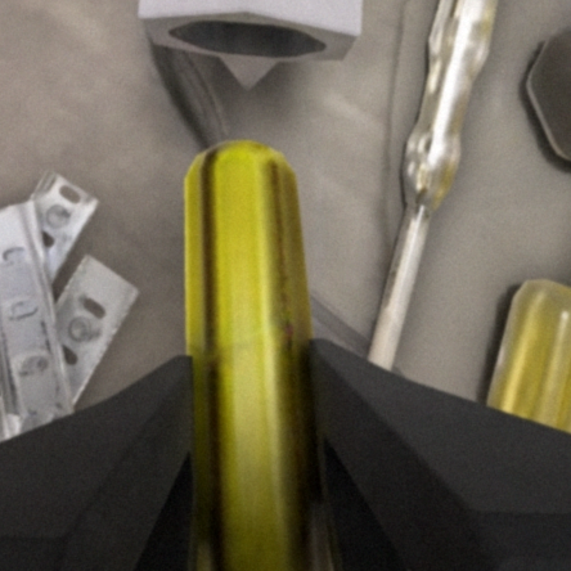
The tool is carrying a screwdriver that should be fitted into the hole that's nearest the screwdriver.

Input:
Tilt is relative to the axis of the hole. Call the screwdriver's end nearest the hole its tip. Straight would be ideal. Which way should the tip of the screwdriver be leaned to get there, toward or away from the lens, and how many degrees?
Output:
Toward the lens, 11°
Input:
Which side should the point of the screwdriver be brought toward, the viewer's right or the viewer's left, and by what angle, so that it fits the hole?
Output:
The viewer's right, 8°
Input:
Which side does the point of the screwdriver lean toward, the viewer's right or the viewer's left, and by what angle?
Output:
The viewer's left, 8°
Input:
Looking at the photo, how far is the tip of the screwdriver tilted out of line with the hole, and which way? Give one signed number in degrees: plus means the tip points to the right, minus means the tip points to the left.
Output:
-8°
